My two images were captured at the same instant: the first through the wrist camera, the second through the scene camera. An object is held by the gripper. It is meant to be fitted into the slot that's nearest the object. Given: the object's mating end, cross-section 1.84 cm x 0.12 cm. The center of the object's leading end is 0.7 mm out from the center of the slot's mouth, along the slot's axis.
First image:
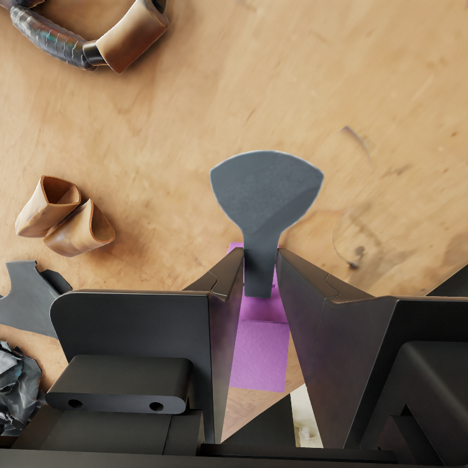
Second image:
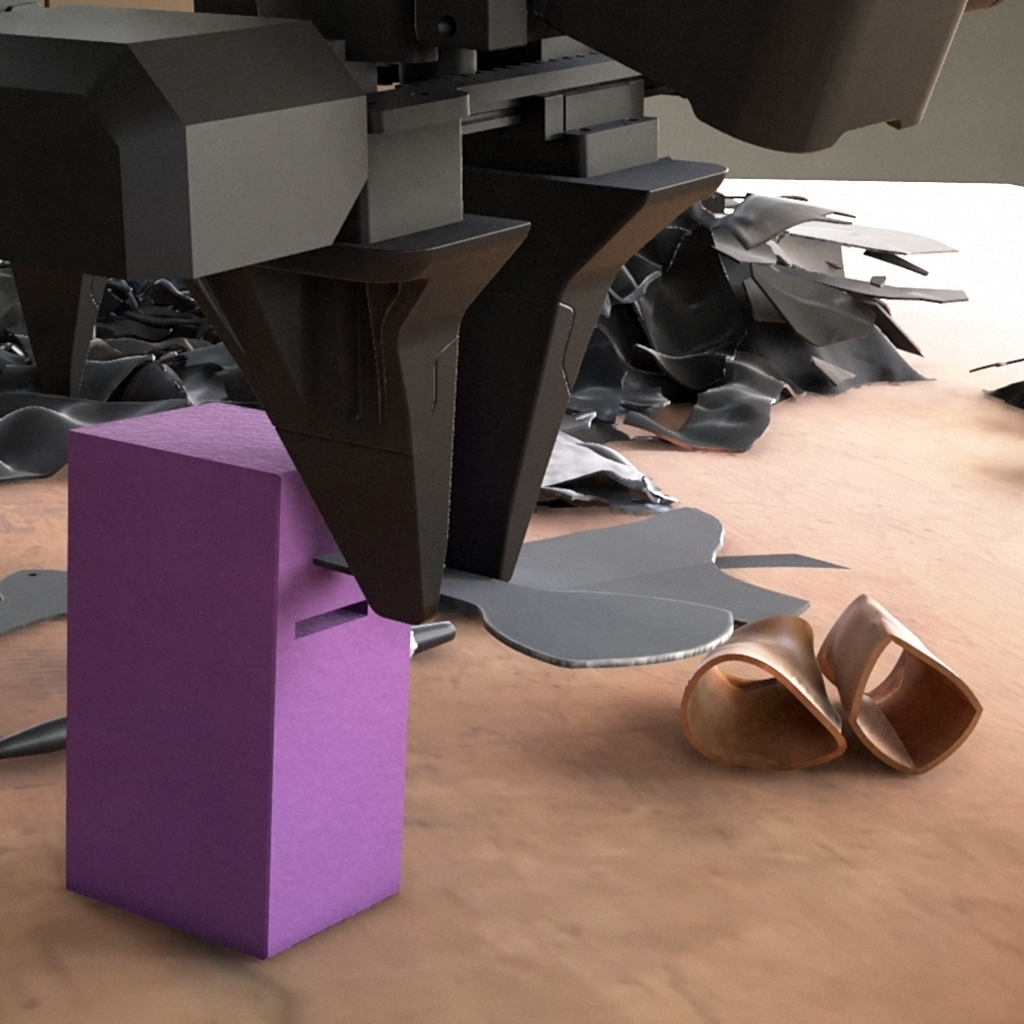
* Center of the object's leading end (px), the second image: [338, 555]
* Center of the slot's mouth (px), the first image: [258, 285]
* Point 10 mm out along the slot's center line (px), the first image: [258, 270]

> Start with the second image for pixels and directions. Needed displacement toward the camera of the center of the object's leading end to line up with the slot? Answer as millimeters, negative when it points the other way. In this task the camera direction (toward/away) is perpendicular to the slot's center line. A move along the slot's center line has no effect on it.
-3.7

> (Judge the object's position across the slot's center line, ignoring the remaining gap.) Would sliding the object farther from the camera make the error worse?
No
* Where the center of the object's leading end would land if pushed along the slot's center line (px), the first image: [257, 298]
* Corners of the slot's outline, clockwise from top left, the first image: [240, 282], [275, 284], [276, 287], [240, 285]
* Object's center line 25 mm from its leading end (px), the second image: [453, 585]
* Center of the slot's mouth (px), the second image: [332, 618]
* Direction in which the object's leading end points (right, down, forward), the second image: [-0.81, -0.19, 0.56]
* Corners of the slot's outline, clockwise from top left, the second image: [295, 622], [368, 598], [367, 615], [294, 639]

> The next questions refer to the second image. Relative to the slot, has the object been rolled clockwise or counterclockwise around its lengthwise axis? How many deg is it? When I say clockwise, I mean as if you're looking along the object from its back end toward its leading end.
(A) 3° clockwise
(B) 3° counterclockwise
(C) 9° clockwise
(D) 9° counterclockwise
A

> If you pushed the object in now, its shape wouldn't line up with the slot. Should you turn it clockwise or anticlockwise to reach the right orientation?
Turn it anticlockwise.
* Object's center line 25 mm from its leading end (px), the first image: [259, 254]

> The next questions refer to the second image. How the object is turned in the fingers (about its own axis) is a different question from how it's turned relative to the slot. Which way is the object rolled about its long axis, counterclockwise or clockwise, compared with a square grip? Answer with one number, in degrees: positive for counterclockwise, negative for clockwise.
-8
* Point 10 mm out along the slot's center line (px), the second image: [378, 630]
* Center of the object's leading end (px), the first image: [257, 296]

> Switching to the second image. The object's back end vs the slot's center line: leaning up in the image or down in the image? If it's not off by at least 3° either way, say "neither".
neither
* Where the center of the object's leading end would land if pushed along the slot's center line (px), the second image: [334, 554]

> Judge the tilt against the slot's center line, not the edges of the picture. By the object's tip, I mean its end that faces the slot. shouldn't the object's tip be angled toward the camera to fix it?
yes

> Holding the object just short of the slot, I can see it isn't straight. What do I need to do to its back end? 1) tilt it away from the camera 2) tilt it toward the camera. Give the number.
1

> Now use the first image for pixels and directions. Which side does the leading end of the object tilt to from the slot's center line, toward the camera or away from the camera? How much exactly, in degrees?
1° toward

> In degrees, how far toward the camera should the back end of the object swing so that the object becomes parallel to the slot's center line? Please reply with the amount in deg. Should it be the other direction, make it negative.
1
